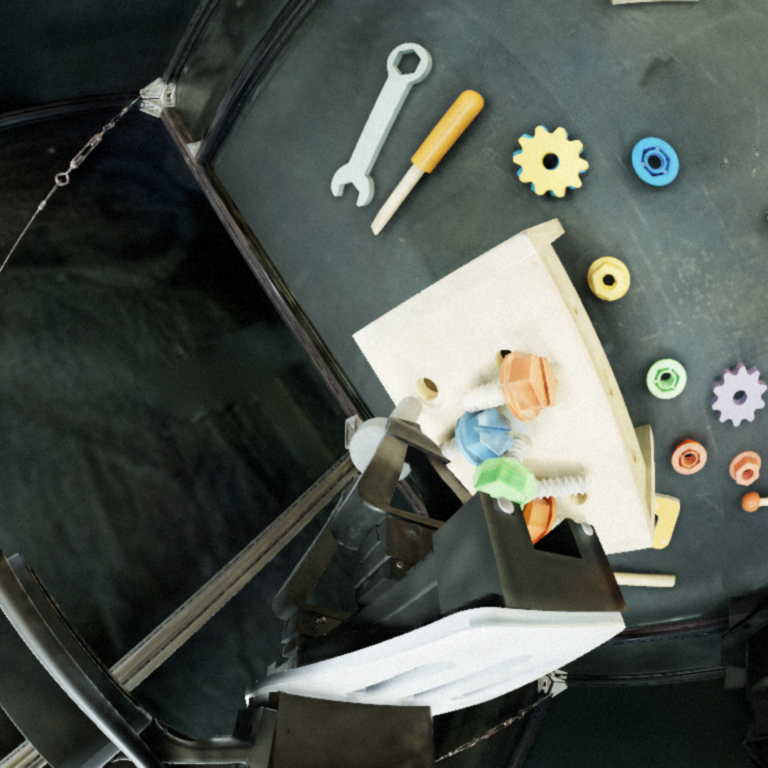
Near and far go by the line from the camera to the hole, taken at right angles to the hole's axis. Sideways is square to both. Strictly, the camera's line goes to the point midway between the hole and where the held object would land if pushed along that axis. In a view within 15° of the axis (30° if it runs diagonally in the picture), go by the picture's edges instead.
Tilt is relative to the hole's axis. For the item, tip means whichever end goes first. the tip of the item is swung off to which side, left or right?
left
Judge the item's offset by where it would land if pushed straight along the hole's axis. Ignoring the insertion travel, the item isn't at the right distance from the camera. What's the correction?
Bring it closer to the camera.
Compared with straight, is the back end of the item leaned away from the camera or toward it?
Toward the camera
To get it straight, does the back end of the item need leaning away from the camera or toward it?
Away from the camera
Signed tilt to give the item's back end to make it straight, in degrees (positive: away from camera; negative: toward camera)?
+13°
